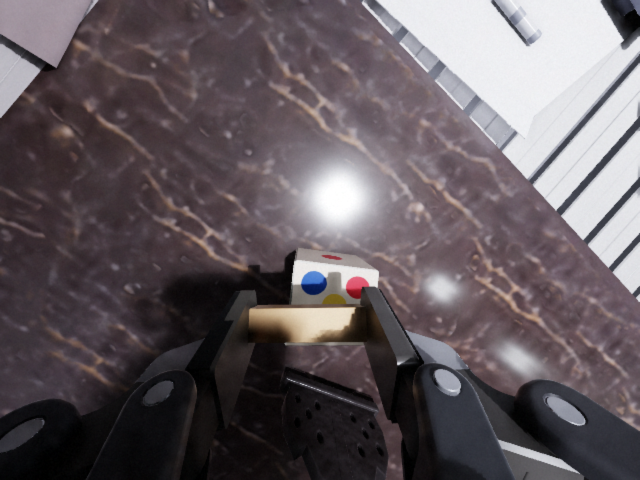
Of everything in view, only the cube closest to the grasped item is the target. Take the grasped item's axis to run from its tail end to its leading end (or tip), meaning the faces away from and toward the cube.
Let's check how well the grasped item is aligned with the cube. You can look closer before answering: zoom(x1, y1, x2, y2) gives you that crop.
zoom(190, 160, 430, 400)
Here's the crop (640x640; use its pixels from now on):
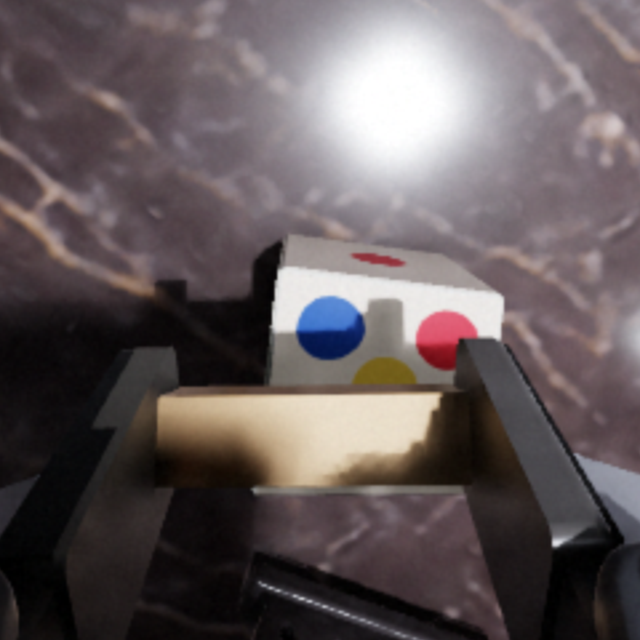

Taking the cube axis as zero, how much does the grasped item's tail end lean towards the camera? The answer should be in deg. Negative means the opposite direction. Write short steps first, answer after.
Leading end at (314, 424)
10 mm back along its center line: (316, 435)
If it were straight, that would be at (316, 457)
The difference has a component of 19.3 px closer to the camera
At about 6.38 px/mm, that's 19.3 / 6.38 = 3.0 mm
Its tail end leans asin(3.0 / 10) = 17° that way, so its leading end points farther from the camera
Answer: 17

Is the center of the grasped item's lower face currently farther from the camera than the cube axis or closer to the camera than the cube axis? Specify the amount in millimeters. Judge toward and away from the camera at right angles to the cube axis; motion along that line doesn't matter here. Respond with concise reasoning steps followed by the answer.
Leading end at (314, 424), cube at (380, 390)
Gap along the axis ≈ 36.6 mm
Pushed straight on, it lands at (310, 348)
Its miss has a component of 56.6 px closer to the camera
Scale that way ≈ 4.1 px/mm
Offset = 56.6 / 4.1 = 13.8 mm
Answer: 13.8 mm closer

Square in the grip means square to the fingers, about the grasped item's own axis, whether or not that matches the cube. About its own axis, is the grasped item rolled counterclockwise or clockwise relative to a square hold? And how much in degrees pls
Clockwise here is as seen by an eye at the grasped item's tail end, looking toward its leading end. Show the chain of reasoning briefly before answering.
Across its leading end, its midline runs from (170, 426) to (452, 422)
Square in the fingers, that would run from (170, 428) to (452, 420)
So it's rolled about 1° clockwise
Answer: 1° clockwise

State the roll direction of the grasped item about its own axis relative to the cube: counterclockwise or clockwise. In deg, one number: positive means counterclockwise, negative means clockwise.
3

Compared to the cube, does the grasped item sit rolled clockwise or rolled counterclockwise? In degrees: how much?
3° counterclockwise

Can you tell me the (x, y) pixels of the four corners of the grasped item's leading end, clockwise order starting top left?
(172, 386), (450, 383), (453, 461), (167, 468)

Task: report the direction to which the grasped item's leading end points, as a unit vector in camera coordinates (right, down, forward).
[-0.08, 0.21, 0.97]
